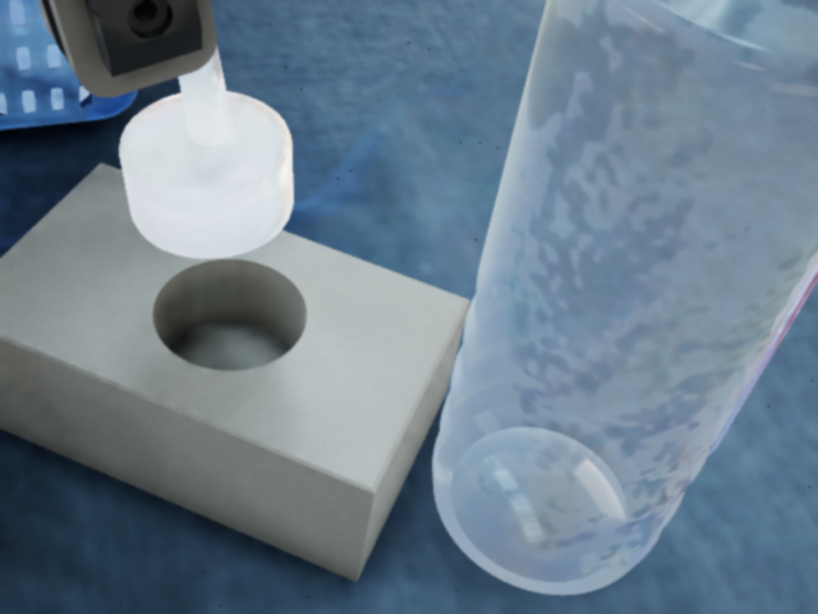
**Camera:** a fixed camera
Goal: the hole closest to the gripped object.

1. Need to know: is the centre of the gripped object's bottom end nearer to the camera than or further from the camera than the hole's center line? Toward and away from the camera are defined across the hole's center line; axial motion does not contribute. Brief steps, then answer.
Lower end at (213,207), hole at (230,312)
Gap along the axis ≈ 28.5 mm
Pushed straight in, it lands at (214,308)
Its miss has a component of 4.1 px further from the camera
Scale that way ≈ 3.43 px/mm
Offset = 4.1 / 3.43 = 1.2 mm
Final answer: further
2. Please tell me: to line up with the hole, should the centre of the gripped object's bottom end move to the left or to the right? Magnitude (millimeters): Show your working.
Lower end at (213,207), hole at (230,312)
Gap along the axis ≈ 28.5 mm
Pushed straight in, it lands at (214,308)
Its miss has a component of 16.1 px to the left
Scale that way ≈ 4.76 px/mm
Offset = 16.1 / 4.76 = 3.4 mm
Final answer: 3.4 mm right
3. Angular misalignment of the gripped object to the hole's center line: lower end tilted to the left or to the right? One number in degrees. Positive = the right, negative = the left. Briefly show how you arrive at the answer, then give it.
Lower end at (213,207)
30 mm back along its center line: (197,75)
If it were straight, that would be at (212,75)
The difference has a component of 14.6 px to the left
At about 5.97 px/mm, that's 14.6 / 5.97 = 2.4 mm
Its back end leans asin(2.4 / 30) = 5° that way, so its lower end points to the right
Final answer: 5
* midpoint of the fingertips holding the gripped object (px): (125,13)
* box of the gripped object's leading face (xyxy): [133, 157, 293, 263]
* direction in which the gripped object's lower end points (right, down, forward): [-0.05, 0.68, 0.73]
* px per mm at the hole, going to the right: 4.8
